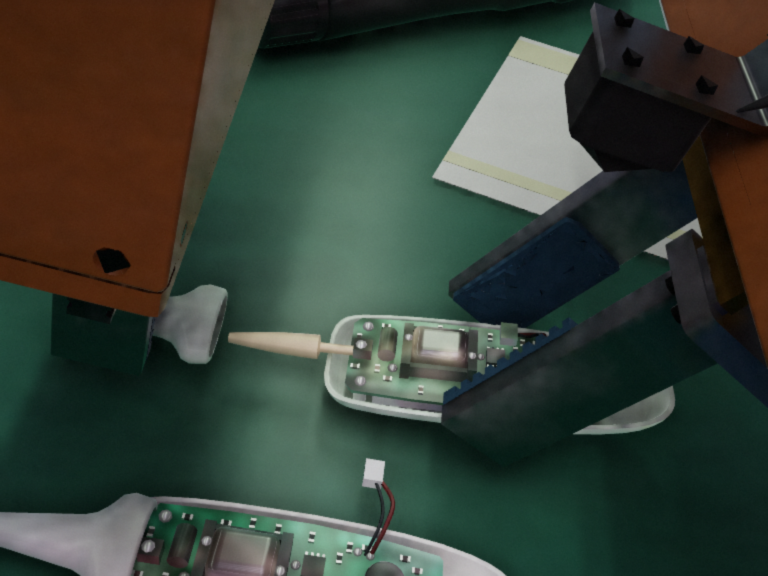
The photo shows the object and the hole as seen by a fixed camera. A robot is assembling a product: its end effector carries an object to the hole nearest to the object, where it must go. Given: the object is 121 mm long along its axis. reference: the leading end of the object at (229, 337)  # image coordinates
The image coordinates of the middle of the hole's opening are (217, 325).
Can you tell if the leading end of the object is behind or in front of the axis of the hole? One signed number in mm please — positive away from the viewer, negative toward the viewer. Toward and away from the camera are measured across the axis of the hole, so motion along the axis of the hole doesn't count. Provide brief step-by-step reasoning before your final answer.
Leading end at (229, 337), hole at (217, 325)
Gap along the axis ≈ 4.4 mm
Pushed straight in, it lands at (213, 334)
Its miss has a component of 3.0 px toward the viewer
Scale that way ≈ 0.52 px/mm
Offset = 3.0 / 0.52 = 5.8 mm
Answer: -5.8

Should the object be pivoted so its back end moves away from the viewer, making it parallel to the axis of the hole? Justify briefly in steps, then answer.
If it were straight, the object would be seen about 83° from end-on
It's seen about 79° from end-on
Its back end leans 83 - 79 = 4° toward the viewer, so its leading end points away from the viewer
Answer: yes

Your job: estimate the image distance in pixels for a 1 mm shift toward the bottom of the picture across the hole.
3.6

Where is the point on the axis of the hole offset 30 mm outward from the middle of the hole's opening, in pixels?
(324, 343)

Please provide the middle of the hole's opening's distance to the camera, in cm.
26.1 cm

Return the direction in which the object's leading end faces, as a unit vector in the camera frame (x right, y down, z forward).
[-0.99, -0.10, 0.03]

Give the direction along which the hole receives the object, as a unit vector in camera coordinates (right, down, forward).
[-0.99, -0.16, -0.03]
